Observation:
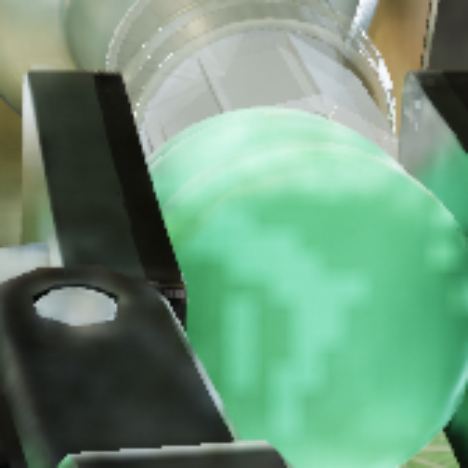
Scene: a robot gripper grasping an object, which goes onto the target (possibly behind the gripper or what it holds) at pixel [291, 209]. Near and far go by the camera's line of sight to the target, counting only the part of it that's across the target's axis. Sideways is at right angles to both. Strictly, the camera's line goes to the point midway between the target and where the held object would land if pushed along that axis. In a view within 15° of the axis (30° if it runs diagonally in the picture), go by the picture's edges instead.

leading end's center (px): [259, 264]
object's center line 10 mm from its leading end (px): [286, 299]
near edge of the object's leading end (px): [191, 123]
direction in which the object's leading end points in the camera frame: [-0.04, -0.23, 0.97]
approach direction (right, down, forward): [-0.04, -0.42, 0.91]
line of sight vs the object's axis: 19 deg
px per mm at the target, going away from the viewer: 10.8
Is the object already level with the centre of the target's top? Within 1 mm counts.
no
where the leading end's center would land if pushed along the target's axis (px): [237, 212]
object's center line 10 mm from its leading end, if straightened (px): [285, 323]
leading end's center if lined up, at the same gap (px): [317, 261]
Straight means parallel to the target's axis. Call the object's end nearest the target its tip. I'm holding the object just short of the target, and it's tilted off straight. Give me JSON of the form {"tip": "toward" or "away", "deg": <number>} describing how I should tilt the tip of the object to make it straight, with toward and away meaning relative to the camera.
{"tip": "toward", "deg": 10}
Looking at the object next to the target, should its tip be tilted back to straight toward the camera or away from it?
Its tip should be tilted back toward the camera.
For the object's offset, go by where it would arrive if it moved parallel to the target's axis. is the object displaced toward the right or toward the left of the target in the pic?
toward the left
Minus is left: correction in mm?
4.1 mm
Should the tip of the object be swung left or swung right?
It should be swung right.
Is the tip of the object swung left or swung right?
It's swung left.
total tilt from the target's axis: 11 deg
